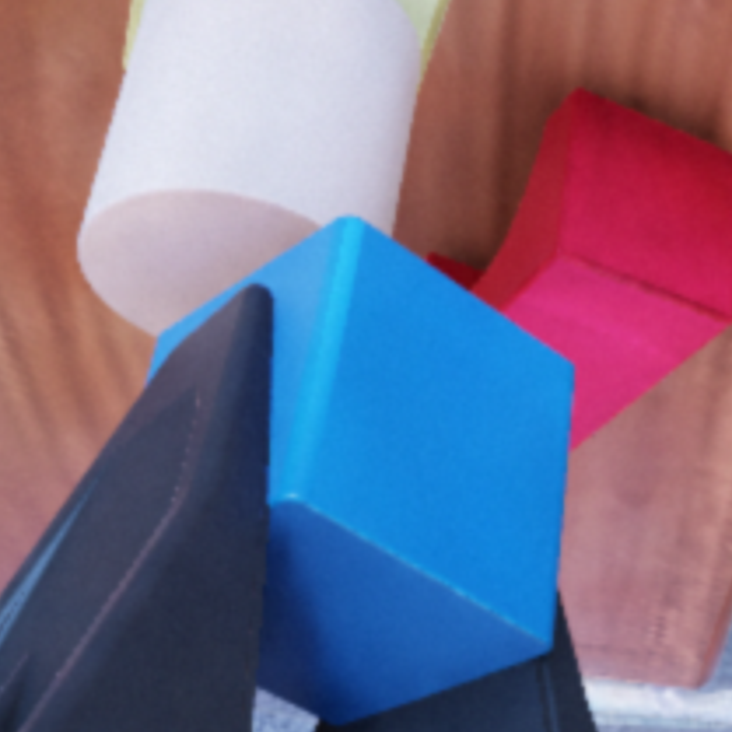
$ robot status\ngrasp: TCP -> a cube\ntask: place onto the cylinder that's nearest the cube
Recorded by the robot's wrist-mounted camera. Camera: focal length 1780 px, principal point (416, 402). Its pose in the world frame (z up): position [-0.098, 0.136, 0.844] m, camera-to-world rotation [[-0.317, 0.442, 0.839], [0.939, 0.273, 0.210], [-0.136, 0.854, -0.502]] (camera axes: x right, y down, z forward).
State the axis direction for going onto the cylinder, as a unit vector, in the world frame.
[0.00, 0.00, -1.00]
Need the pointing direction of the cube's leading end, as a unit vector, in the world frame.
[0.08, 0.01, -1.00]
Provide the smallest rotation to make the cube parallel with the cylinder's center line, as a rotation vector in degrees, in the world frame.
[-1, 5, 0]
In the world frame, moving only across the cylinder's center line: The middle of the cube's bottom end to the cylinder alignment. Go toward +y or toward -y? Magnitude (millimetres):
-y, 13.9 mm
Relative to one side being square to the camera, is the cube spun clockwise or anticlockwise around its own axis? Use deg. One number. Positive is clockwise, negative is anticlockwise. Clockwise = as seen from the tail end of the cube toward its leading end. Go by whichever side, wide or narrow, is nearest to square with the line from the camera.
35.2
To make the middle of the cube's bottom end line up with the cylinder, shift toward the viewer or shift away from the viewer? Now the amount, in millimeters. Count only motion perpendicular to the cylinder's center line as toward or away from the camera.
toward, 1.6 mm
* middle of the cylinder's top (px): (227, 282)
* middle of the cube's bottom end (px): (365, 352)
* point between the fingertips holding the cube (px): (360, 414)
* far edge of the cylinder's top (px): (217, 359)
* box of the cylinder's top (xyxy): [75, 188, 376, 364]
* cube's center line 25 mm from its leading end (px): (324, 583)
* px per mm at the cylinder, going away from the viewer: 5.8
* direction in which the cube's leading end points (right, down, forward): [0.12, -0.81, 0.57]
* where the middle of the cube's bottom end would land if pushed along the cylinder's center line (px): (370, 321)
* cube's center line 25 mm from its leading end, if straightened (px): (321, 594)
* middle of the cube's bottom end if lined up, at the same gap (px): (220, 313)
